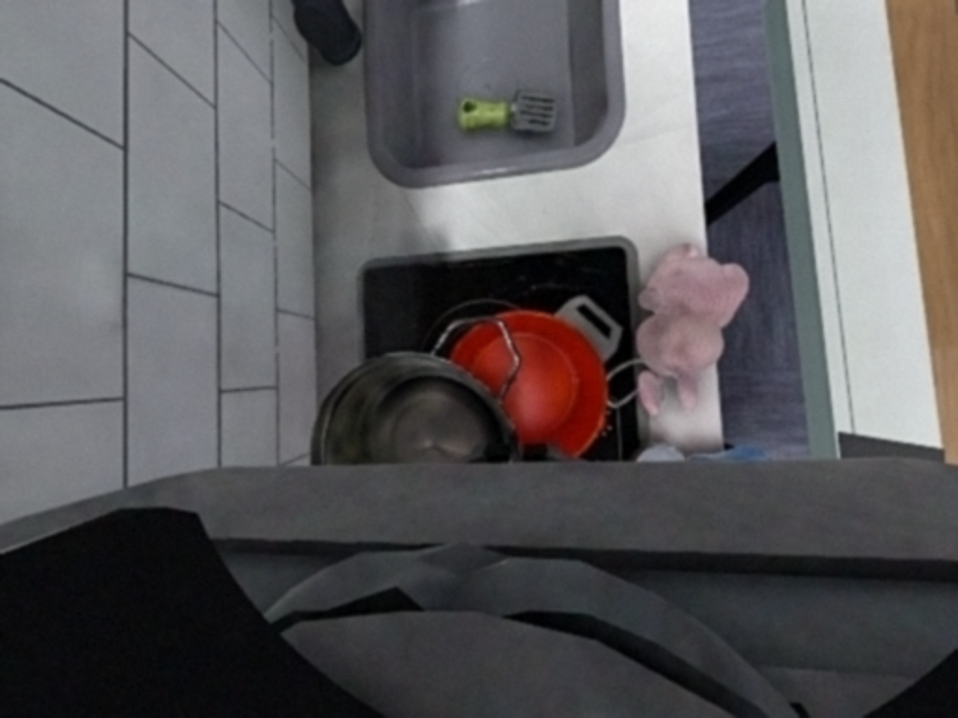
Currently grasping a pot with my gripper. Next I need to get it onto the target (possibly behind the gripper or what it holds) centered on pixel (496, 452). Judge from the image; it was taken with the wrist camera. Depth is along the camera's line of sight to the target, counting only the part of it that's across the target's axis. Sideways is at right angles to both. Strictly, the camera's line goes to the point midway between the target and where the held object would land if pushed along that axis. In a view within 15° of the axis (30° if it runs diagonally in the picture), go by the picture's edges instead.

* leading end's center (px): [433, 445]
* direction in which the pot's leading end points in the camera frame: [0.22, -0.06, 0.97]
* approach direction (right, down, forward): [0.13, 0.03, 0.99]

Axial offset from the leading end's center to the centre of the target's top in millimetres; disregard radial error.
Unclear from this far: about 32 to 54 mm. A closer look would settle it.
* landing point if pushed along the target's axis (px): [452, 427]
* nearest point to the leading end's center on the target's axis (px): [489, 477]
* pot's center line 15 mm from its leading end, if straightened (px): [425, 452]

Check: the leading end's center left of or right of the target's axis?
left

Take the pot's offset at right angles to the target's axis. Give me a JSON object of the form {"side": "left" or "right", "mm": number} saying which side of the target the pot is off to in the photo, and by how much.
{"side": "left", "mm": 33.0}

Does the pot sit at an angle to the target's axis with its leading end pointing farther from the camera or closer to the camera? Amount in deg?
7° closer

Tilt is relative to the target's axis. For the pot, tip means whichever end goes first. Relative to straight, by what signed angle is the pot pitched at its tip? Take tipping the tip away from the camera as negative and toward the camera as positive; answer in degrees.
+7°
